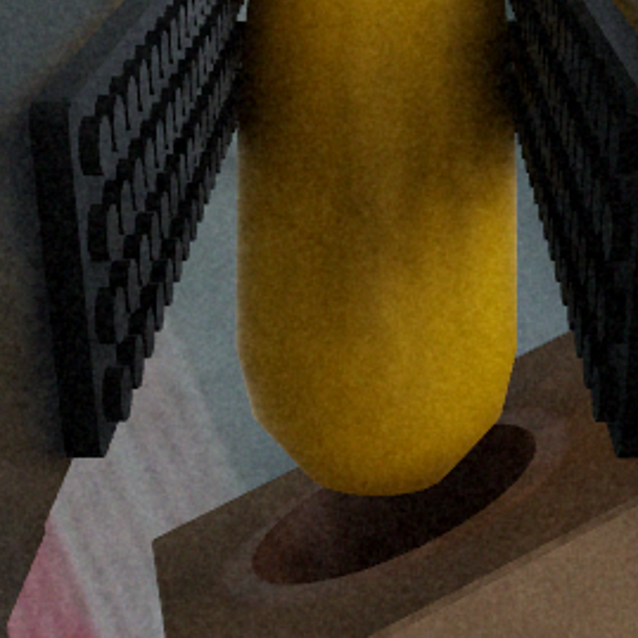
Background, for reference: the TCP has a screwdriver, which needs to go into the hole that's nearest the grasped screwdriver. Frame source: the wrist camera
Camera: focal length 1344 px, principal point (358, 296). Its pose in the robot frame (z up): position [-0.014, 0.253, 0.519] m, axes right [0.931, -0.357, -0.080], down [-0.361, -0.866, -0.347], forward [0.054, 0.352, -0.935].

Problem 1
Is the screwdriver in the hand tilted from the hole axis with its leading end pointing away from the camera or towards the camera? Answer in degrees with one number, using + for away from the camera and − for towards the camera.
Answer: +5

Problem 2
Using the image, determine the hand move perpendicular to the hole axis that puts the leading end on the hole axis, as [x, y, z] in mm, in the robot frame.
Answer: [0.2, 2.1, -3.5]

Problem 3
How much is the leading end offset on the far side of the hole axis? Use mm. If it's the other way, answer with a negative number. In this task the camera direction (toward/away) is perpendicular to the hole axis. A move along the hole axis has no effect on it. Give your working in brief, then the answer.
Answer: Leading end at (377, 472), hole at (392, 499)
Gap along the axis ≈ 4.7 mm
Pushed straight in, it lands at (395, 511)
Its miss has a component of 12.3 px towards the camera
Scale that way ≈ 3.0 px/mm
Offset = 12.3 / 3.0 = 4.1 mm
So: -4.1

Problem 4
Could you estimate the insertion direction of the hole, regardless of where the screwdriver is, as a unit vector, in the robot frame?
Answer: [0.07, -0.86, -0.50]

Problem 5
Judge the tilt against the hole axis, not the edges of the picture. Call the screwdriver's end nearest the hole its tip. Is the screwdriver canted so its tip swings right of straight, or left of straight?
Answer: Left

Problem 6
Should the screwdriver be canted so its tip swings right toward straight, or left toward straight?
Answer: Right

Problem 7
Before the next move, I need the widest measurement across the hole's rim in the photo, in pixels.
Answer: 311 px

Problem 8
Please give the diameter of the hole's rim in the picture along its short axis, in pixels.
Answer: 98 px

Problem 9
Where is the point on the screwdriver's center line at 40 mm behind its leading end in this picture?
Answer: (372, 84)

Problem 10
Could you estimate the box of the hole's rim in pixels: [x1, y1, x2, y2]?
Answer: [252, 424, 535, 584]

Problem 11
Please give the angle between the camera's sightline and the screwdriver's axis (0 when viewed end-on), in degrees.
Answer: 70°

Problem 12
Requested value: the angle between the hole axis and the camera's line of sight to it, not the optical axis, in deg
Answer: 72°

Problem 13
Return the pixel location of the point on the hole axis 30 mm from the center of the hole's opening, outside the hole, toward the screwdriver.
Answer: (275, 248)

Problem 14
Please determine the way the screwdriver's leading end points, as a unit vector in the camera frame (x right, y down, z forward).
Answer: [0.02, 0.98, 0.21]

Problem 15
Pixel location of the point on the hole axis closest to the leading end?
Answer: (374, 461)
